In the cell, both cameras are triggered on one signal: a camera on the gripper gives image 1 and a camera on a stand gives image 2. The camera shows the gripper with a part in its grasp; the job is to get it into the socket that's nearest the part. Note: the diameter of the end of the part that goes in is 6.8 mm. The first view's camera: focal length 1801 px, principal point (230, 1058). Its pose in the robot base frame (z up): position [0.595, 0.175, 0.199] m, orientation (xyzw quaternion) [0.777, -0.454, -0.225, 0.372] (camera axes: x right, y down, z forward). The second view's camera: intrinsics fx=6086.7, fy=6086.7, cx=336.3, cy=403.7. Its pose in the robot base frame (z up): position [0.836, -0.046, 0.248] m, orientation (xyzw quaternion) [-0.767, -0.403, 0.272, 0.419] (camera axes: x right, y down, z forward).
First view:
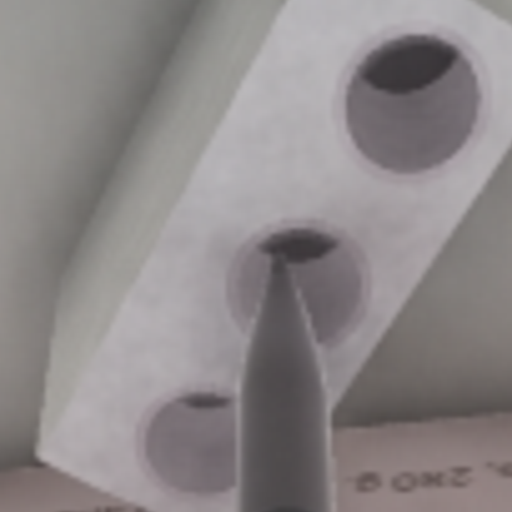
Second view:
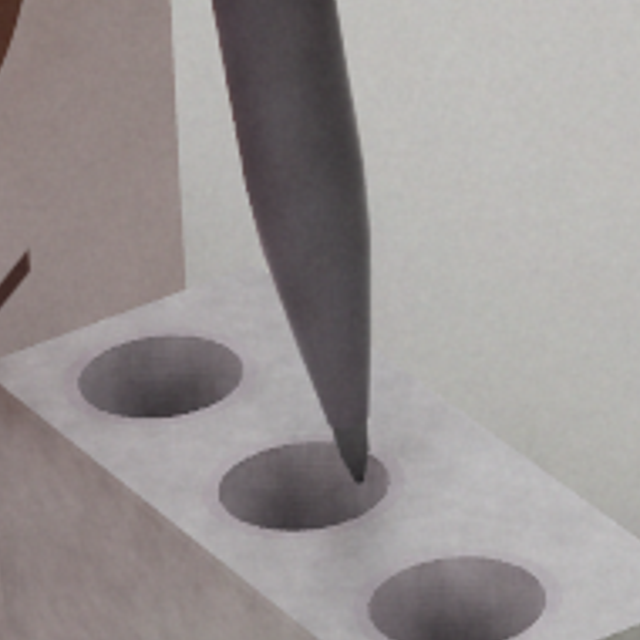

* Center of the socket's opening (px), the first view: (299, 288)
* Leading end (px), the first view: (279, 255)
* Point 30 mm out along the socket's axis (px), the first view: (303, 468)
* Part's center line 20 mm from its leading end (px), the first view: (281, 385)
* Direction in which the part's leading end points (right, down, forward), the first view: [0.01, -0.83, 0.56]
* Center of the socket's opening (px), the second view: (303, 486)
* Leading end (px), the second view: (359, 481)
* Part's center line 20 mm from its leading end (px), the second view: (315, 224)
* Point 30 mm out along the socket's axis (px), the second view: (267, 100)
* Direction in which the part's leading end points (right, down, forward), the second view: [0.15, 0.87, 0.47]
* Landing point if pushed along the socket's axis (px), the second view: (359, 481)
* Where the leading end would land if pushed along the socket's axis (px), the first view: (279, 255)

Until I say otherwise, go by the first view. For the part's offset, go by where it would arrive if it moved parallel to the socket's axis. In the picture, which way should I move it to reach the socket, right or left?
right

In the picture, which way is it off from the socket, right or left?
left

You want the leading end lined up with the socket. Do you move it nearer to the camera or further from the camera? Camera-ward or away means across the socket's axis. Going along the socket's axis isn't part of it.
Further

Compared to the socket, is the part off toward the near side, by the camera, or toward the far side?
Toward the near side, 3.4 mm.

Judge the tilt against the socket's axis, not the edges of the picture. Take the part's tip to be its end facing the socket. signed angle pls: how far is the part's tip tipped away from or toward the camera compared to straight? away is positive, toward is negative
-4.6°

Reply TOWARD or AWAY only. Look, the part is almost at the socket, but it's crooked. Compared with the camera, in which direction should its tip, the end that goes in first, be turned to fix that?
AWAY

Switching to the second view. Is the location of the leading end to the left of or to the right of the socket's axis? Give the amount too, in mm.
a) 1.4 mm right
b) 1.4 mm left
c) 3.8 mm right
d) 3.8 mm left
c
